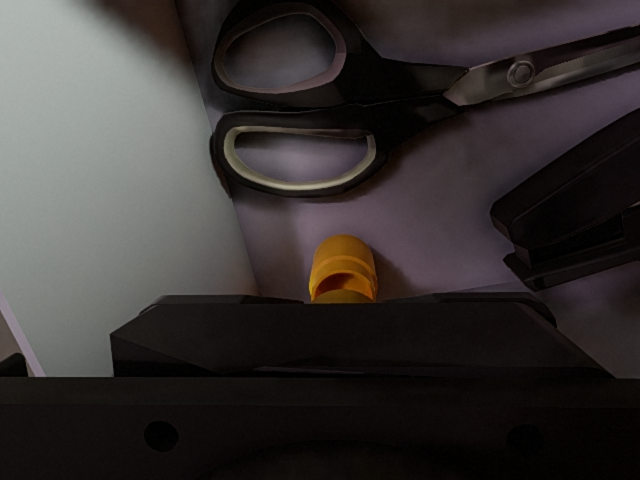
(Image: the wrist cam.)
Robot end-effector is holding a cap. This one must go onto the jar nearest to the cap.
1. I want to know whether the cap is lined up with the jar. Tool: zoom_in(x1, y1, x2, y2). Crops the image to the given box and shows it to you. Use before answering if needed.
zoom_in(260, 250, 440, 430)
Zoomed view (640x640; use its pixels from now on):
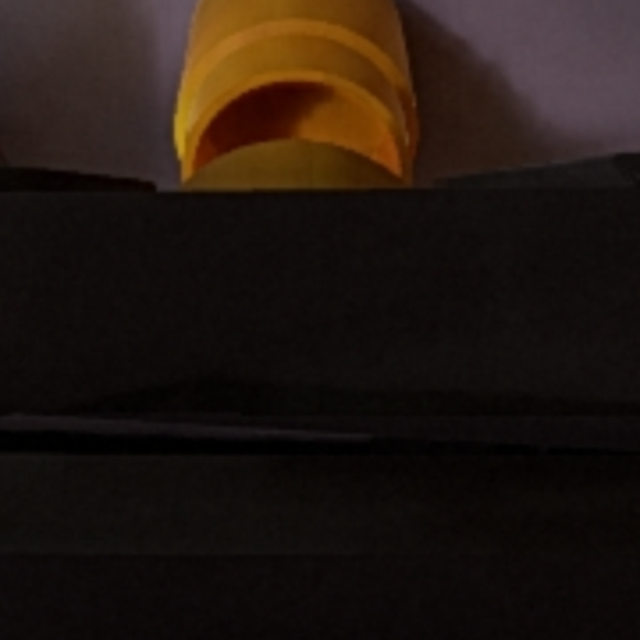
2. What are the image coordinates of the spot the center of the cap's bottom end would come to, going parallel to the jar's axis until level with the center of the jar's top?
(294, 177)
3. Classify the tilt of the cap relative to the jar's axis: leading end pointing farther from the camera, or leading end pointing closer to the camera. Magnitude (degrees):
2° farther
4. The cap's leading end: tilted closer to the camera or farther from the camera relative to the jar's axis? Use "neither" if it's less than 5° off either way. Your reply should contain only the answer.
neither
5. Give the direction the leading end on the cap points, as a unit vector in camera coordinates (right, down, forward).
[0.05, -0.31, 0.95]
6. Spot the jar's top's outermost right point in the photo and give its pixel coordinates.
(412, 175)
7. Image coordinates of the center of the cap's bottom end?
(294, 277)
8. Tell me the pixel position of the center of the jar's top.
(295, 174)
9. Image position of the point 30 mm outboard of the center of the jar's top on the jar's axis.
(296, 337)
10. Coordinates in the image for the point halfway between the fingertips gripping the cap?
(294, 247)
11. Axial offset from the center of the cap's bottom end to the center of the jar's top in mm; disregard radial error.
19.8 mm
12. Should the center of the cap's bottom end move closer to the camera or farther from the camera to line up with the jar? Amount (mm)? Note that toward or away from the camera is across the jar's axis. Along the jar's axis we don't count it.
0.4 mm closer
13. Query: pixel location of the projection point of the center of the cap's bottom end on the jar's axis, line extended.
(296, 274)
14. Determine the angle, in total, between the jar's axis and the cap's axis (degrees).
2
